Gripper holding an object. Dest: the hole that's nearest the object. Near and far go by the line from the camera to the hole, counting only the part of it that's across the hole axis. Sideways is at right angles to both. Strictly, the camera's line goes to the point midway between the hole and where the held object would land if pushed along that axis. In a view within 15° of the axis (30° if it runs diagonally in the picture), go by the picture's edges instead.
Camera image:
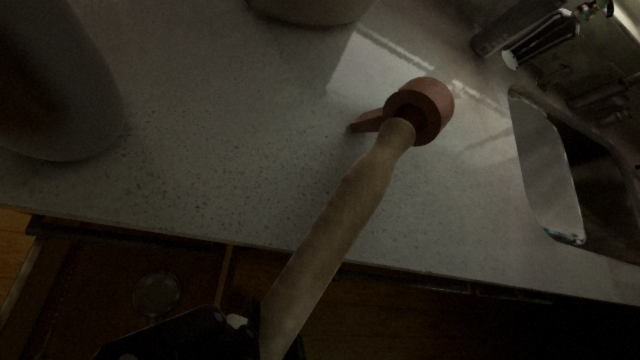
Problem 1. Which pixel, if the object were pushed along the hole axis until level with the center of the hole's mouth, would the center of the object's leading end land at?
x=411, y=119
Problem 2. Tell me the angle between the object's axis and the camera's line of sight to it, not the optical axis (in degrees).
41
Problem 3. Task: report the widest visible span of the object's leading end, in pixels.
34
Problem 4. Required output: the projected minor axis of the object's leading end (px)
26
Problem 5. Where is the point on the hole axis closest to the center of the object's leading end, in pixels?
x=397, y=131
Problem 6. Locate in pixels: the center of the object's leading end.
x=399, y=131
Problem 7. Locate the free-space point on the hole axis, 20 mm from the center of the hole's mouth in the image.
x=400, y=128
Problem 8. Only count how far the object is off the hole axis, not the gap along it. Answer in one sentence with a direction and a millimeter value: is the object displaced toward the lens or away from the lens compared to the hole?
It is displaced 2 mm toward the lens.
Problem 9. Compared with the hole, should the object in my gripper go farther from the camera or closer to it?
It should go farther from the camera.
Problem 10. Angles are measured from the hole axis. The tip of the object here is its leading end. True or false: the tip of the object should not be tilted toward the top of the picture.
True
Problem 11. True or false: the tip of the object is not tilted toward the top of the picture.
False
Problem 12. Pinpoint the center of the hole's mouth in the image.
x=409, y=120
